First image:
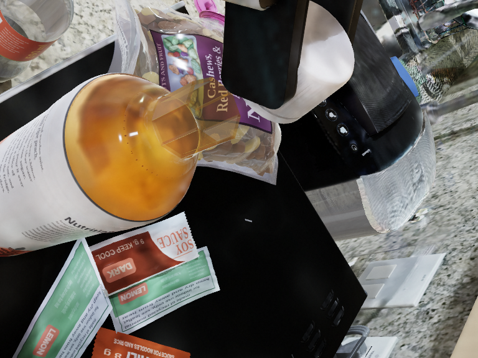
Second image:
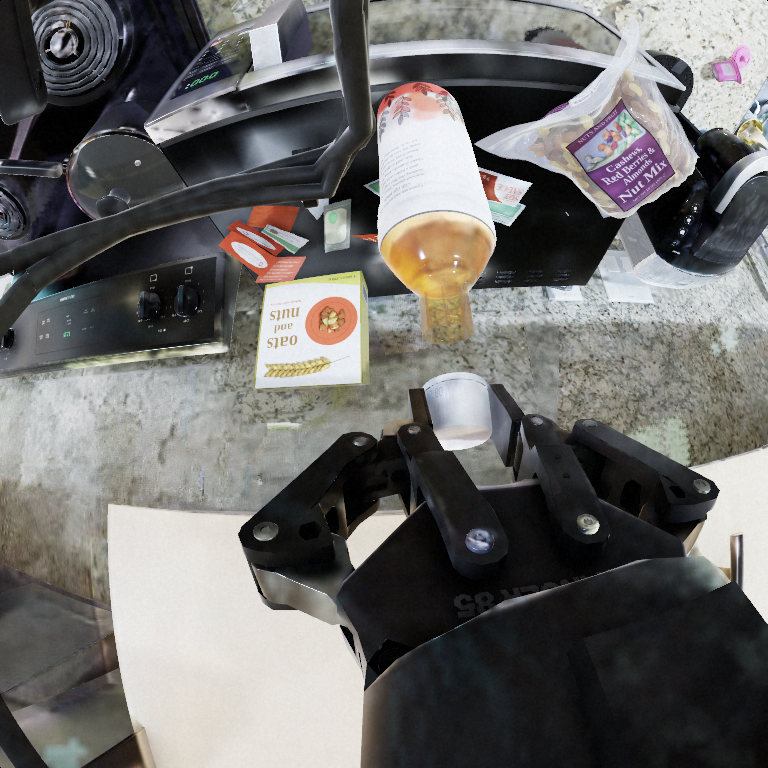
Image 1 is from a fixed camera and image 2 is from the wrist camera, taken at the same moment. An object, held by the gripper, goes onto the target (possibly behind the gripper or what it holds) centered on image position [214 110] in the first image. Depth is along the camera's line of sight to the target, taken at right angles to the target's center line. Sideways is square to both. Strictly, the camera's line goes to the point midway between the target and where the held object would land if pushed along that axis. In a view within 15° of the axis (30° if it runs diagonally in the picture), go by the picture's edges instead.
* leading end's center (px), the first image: [270, 81]
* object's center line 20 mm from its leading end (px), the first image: [310, 46]
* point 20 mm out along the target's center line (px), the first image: [253, 92]
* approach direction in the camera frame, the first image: [-0.68, 0.22, 0.70]
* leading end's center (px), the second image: [454, 390]
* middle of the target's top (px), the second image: [448, 334]
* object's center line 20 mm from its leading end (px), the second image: [458, 429]
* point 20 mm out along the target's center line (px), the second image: [452, 372]
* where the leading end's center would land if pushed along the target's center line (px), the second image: [447, 333]
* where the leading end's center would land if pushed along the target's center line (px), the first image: [212, 108]

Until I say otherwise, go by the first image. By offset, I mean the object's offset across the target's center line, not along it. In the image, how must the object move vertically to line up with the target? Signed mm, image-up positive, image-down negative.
-1 mm

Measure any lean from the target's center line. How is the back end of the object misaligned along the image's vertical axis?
Tilted up

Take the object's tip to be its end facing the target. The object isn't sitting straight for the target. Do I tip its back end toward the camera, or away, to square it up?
Away

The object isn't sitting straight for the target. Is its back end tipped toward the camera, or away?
Toward
